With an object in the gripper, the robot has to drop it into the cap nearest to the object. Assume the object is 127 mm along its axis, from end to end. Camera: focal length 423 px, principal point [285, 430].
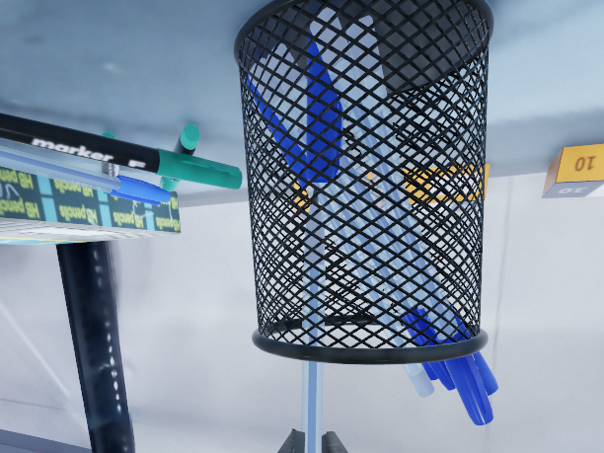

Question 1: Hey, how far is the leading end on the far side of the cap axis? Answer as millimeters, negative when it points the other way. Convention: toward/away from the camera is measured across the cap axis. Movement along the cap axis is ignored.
-0.3

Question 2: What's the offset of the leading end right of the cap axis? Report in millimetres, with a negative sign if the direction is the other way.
-1.9

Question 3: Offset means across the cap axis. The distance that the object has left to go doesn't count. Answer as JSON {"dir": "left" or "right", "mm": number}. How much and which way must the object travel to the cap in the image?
{"dir": "right", "mm": 1.9}

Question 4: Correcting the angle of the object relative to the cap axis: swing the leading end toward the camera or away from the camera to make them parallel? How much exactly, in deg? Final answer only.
12.3° toward

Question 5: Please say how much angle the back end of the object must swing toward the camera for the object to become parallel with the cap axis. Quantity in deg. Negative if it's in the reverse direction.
-12.3

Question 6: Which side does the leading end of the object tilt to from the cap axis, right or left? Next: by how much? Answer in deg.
0.7° right
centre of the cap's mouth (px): [321, 180]
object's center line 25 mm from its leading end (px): [314, 266]
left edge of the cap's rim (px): [309, 181]
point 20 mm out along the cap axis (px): [320, 248]
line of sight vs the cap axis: 81.4°
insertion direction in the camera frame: [-0.02, -0.93, -0.37]
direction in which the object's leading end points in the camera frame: [0.00, -0.99, -0.17]
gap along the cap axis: 1.4 mm
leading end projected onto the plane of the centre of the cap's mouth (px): [315, 180]
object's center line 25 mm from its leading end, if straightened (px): [315, 268]
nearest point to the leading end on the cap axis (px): [321, 185]
